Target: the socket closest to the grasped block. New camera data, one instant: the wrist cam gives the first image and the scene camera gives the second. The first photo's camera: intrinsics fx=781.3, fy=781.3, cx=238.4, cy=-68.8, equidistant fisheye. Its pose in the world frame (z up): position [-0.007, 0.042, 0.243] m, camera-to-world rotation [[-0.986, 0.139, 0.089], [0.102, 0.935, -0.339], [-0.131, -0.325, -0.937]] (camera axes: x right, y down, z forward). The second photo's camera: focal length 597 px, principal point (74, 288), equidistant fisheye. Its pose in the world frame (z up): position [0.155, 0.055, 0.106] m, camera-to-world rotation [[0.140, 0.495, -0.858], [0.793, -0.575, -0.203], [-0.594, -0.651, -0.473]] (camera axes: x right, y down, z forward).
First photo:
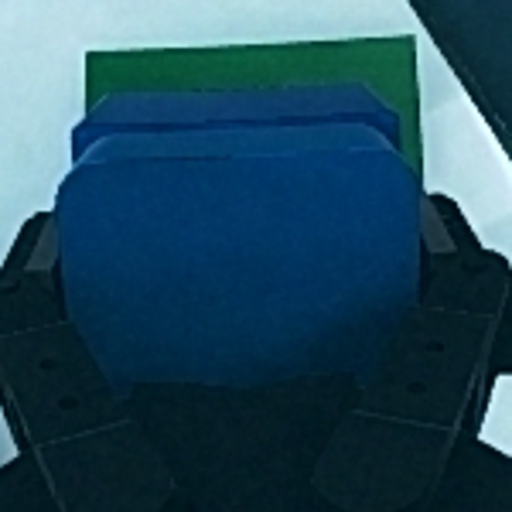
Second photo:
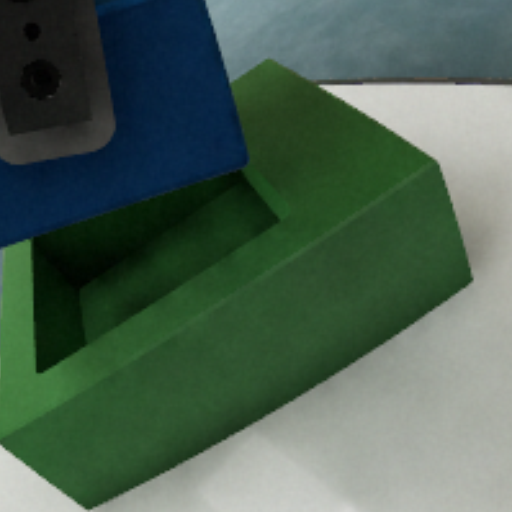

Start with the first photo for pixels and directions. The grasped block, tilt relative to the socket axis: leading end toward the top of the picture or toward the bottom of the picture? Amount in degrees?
17 degrees up
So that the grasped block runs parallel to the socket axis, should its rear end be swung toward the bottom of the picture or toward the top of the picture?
up
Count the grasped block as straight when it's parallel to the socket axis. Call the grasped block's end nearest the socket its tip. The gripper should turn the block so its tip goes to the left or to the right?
So the tip goes to the right.
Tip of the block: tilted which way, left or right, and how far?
7° to the left
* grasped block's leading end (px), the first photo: (241, 215)
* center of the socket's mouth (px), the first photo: (249, 212)
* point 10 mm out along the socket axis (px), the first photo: (244, 213)
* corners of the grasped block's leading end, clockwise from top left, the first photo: (102, 93), (367, 81), (371, 320), (122, 331)
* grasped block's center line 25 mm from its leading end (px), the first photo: (241, 252)
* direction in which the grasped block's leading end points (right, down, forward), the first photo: [0.00, 0.03, 1.00]
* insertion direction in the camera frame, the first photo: [0.13, 0.32, 0.94]
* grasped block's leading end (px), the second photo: (94, 173)
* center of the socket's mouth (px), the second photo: (134, 226)
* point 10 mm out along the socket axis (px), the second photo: (112, 199)
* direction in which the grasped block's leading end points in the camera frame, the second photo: [0.33, 0.84, 0.43]
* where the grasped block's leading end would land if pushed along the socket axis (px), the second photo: (135, 225)
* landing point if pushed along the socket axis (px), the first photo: (250, 213)
